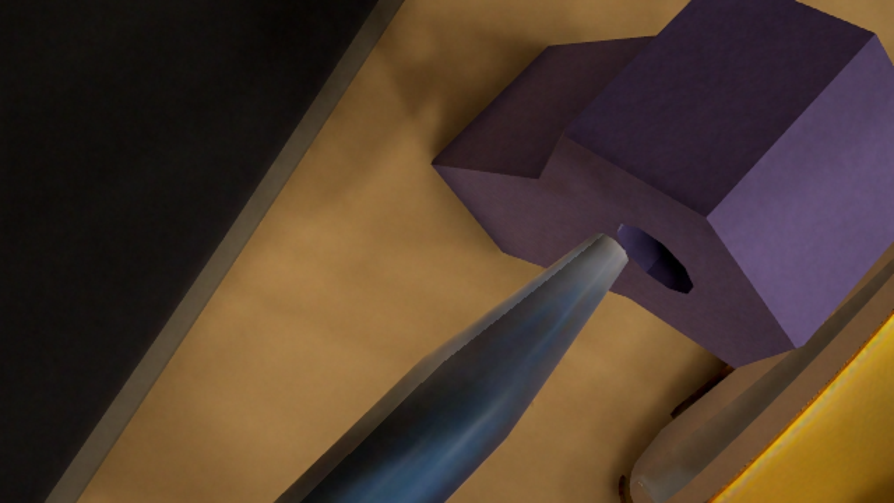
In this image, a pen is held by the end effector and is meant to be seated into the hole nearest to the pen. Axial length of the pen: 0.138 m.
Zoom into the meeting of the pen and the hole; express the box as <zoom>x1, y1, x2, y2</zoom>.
<zoom>350, 50, 780, 480</zoom>
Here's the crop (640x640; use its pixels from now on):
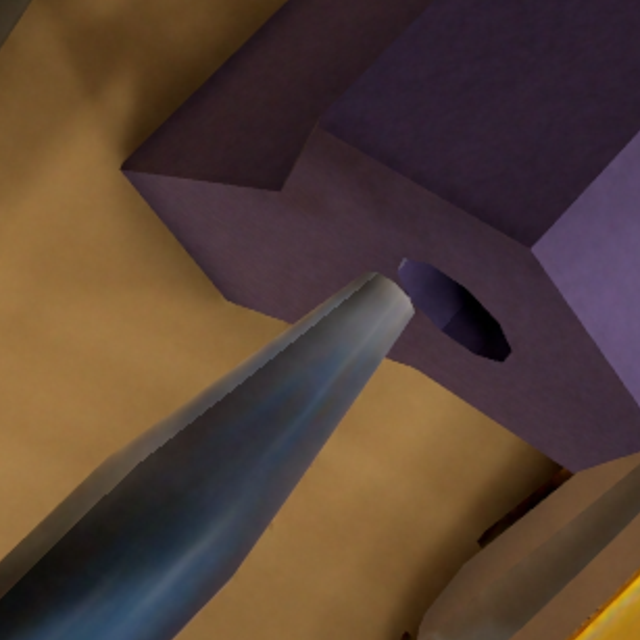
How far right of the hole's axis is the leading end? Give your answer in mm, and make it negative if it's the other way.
-3.6
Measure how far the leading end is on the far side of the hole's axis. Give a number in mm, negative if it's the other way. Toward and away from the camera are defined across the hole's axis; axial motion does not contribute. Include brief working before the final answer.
Leading end at (388, 294), hole at (453, 310)
Gap along the axis ≈ 4.0 mm
Pushed straight in, it lands at (431, 248)
Its miss has a component of 31.8 px closer to the camera
Scale that way ≈ 5.46 px/mm
Offset = 31.8 / 5.46 = 5.8 mm
=> -5.8
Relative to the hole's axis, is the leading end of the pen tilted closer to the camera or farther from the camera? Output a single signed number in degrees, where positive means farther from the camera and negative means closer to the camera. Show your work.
If it were straight, the pen would be seen about 72° from end-on
It's seen about 65° from end-on
Its back end leans 72 - 65 = 7° closer to the camera, so its leading end points farther from the camera
=> +7
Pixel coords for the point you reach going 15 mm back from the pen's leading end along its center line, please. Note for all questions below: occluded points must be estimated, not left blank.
(224, 468)
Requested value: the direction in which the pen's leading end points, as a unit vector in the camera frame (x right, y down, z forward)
[0.67, -0.67, 0.32]
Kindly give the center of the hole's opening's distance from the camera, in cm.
10.4 cm
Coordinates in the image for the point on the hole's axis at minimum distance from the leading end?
(412, 355)
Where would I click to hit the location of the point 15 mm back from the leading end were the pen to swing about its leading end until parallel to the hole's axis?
(220, 473)
